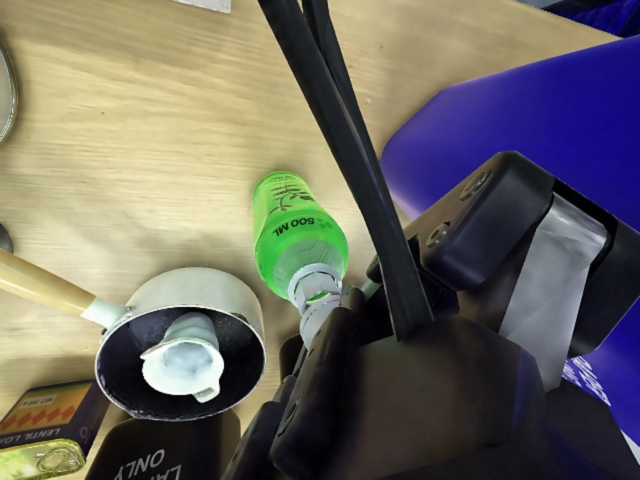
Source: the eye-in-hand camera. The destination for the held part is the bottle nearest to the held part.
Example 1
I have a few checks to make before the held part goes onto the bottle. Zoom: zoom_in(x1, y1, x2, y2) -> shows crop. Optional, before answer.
zoom_in(260, 270, 370, 380)
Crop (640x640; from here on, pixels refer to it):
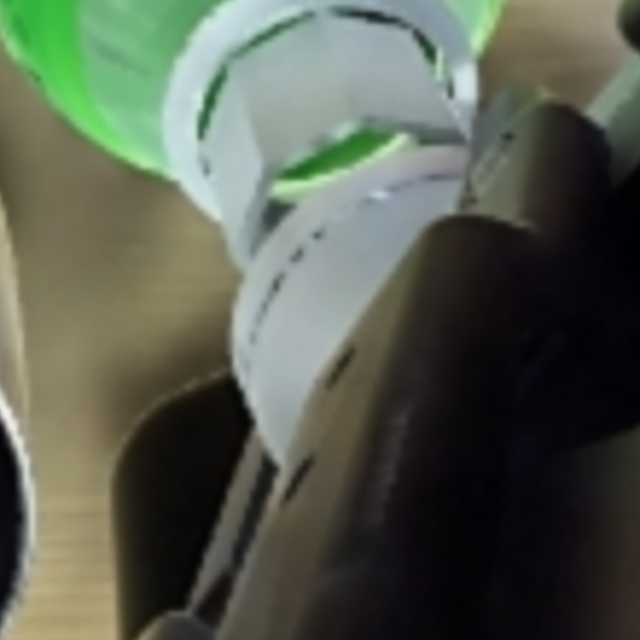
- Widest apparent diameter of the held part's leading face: 356 px
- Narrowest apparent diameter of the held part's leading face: 264 px
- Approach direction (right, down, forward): [-0.23, -0.41, 0.88]
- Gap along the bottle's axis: 9 mm
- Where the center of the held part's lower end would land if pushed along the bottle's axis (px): (372,234)
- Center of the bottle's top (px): (368,230)
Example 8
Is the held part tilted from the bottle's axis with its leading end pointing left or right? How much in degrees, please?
Left, 9 degrees
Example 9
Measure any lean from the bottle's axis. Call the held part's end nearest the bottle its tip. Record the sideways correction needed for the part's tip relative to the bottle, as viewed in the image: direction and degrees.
Right, 9°
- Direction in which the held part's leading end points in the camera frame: [-0.37, -0.34, 0.86]
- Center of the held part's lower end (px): (396,300)
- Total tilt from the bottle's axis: 9 degrees
